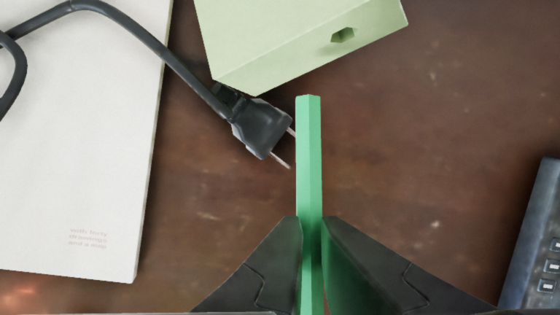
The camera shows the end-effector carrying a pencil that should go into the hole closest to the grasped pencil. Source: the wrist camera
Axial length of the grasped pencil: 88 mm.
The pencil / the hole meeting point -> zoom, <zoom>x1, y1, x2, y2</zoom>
<zoom>200, 0, 450, 250</zoom>
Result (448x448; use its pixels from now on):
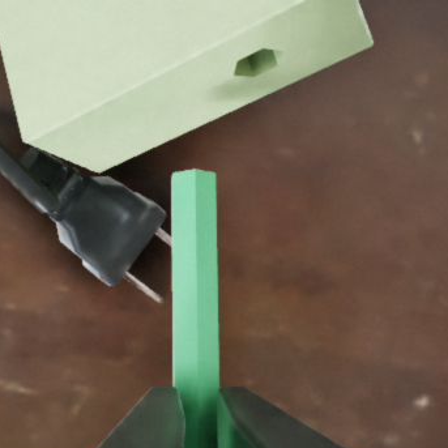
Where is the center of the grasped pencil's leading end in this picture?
(193,175)
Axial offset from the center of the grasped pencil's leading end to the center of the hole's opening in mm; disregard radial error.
13.7 mm
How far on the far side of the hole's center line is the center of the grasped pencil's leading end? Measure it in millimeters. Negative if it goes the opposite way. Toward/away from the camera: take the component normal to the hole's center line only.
2.2
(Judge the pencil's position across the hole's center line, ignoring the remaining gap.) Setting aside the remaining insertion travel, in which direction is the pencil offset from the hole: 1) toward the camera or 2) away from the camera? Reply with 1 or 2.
2
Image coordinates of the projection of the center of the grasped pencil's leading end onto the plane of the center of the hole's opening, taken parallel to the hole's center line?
(171,100)
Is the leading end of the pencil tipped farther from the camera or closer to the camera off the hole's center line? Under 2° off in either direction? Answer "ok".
ok
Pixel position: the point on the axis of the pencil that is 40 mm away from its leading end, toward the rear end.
(196,426)
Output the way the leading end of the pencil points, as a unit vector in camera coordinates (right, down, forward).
[0.00, -0.99, 0.13]
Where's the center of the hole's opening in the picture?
(258,63)
